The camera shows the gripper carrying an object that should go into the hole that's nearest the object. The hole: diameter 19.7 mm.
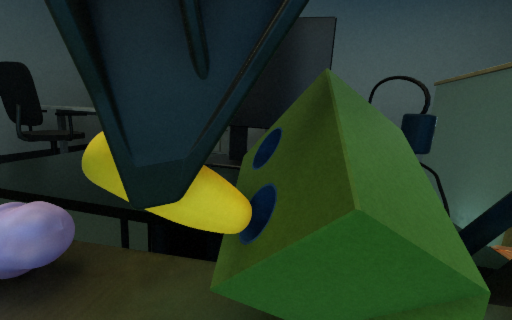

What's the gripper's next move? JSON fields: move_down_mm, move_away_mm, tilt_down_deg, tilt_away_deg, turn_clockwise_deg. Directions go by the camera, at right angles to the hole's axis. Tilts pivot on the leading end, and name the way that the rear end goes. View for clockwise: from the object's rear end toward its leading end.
{"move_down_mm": -3.5, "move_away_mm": 0.8, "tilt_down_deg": -2, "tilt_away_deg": -7, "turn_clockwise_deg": 0}
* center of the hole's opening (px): [256, 212]
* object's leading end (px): [248, 220]
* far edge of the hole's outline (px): [246, 207]
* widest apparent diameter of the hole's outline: 62 px
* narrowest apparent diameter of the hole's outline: 25 px
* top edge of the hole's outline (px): [270, 185]
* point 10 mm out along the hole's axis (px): [230, 198]
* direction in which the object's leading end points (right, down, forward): [0.87, 0.46, 0.20]
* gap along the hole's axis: 1.5 mm
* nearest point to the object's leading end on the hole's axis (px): [253, 210]
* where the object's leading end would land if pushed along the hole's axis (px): [252, 222]
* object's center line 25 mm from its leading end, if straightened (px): [177, 183]
